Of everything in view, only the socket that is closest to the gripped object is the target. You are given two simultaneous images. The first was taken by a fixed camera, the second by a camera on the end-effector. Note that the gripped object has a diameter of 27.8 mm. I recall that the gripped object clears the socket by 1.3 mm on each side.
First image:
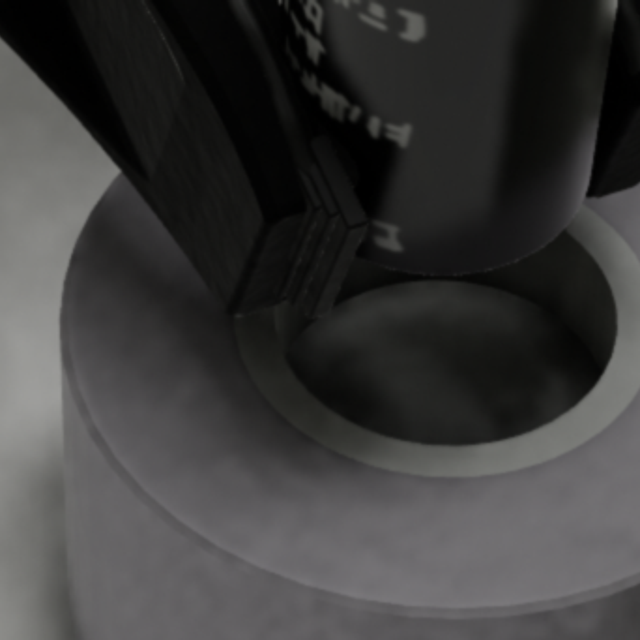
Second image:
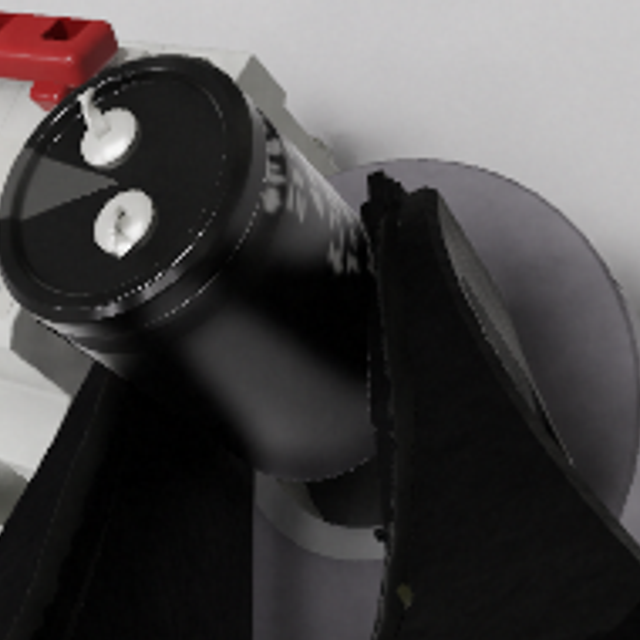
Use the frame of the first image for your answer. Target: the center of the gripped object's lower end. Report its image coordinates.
(429, 162)
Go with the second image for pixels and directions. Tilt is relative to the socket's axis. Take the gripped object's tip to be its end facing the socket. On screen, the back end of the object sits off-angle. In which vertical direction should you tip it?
Down
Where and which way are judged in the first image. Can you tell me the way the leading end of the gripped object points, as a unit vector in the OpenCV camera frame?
[-0.13, 0.61, 0.78]
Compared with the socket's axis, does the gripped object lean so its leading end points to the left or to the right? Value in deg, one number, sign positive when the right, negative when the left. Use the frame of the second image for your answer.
2.3
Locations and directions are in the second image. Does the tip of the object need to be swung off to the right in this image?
No.
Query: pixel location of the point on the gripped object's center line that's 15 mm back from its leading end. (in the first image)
(443, 41)
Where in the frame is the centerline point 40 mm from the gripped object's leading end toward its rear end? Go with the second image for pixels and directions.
(137, 196)
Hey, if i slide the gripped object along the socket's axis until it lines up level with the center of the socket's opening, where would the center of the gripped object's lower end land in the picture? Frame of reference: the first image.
(422, 305)
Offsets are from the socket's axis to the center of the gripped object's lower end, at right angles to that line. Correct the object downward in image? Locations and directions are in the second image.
No
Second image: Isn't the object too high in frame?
No
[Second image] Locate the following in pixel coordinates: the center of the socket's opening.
(370, 400)
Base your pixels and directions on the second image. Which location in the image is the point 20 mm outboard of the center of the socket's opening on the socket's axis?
(304, 343)
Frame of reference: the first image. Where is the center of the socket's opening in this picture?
(446, 316)
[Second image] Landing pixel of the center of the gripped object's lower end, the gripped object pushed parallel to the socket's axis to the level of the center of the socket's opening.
(383, 412)
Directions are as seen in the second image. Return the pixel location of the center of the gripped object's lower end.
(324, 360)
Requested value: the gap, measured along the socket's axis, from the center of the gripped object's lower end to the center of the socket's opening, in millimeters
18.2 mm
